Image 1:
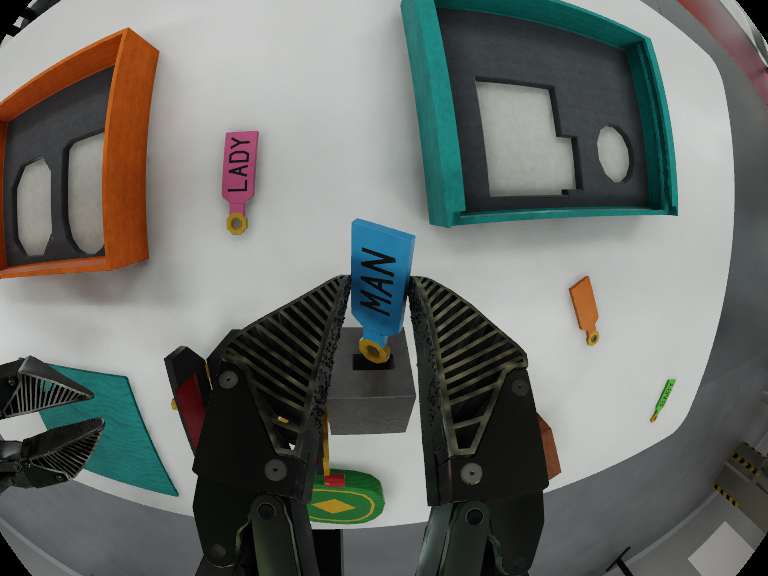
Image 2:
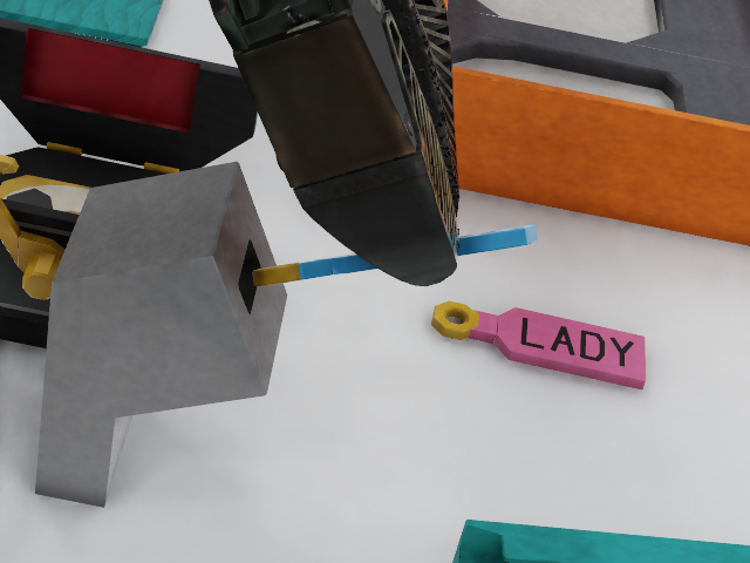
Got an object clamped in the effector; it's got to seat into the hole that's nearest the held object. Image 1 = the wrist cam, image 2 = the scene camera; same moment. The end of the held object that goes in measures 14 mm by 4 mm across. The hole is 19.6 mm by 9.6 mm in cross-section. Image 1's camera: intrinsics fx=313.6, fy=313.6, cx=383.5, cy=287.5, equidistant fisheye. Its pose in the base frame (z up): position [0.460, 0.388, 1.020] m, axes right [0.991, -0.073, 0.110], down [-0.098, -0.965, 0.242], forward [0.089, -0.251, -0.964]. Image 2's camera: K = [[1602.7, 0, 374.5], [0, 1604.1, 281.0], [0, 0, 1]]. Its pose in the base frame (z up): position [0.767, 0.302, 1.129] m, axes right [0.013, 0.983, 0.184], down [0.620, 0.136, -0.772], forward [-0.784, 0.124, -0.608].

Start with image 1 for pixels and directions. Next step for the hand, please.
Turn the object 33° counterclockwise, as seen from its rear end. Then guide it straight in.
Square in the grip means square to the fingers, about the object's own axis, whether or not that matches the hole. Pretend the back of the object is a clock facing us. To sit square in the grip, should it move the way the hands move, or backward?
It should move backward, 28°.
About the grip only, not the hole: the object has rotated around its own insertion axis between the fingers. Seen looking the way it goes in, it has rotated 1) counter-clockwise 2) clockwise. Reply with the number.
2
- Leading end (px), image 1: x=373, y=358
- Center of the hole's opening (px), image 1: x=372, y=361
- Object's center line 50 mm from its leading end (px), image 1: x=379, y=270
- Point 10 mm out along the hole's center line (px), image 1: x=373, y=348
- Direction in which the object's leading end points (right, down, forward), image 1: [-0.06, 0.78, 0.63]
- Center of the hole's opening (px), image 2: x=249, y=276
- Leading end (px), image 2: x=256, y=278
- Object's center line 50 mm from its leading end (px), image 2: x=459, y=245
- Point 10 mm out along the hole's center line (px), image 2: x=289, y=269
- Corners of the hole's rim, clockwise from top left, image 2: x=249, y=236, x=261, y=267, x=249, y=316, x=237, y=285
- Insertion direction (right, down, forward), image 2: [-0.96, 0.16, 0.22]
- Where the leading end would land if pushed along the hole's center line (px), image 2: x=250, y=279
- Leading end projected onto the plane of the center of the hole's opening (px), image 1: x=373, y=360
